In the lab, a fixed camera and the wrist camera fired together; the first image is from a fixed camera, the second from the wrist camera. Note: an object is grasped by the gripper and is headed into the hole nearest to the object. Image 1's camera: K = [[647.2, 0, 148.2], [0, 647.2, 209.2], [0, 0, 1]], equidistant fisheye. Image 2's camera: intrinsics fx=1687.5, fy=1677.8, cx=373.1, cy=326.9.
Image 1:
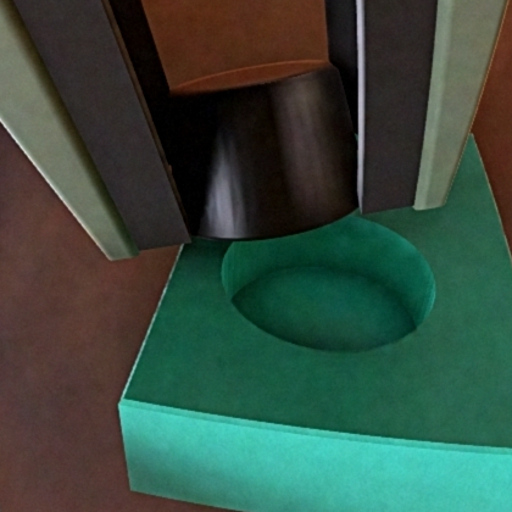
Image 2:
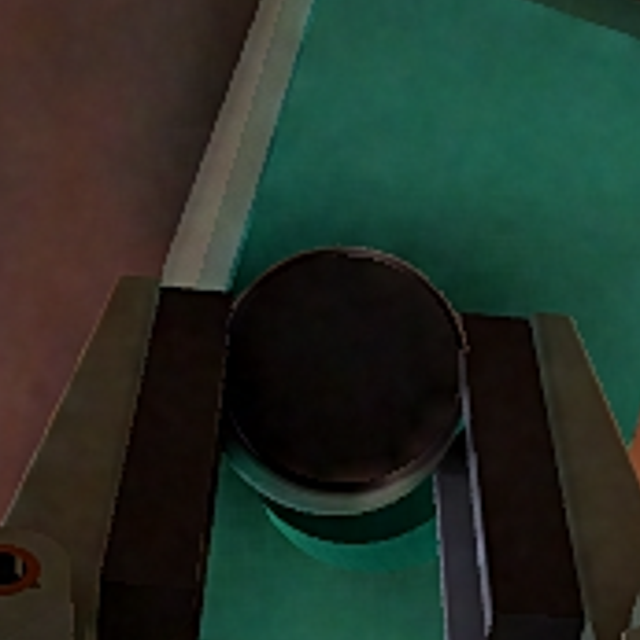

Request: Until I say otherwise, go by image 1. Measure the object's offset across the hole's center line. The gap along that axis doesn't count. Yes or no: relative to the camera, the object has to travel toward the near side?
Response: Yes

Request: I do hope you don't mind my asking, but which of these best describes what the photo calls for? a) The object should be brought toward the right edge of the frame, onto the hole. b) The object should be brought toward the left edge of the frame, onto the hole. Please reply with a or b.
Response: a

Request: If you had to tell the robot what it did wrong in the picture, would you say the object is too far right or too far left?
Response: I'd say it's too far left.

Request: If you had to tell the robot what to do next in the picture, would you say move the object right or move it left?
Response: I'd say move it right.

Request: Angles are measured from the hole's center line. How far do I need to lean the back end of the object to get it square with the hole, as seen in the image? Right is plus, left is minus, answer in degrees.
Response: 13°

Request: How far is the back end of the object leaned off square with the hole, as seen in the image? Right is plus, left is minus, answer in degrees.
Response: -13°

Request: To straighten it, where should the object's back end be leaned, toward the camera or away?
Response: It should be leaned toward the camera.

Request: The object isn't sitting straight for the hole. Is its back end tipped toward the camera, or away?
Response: Away
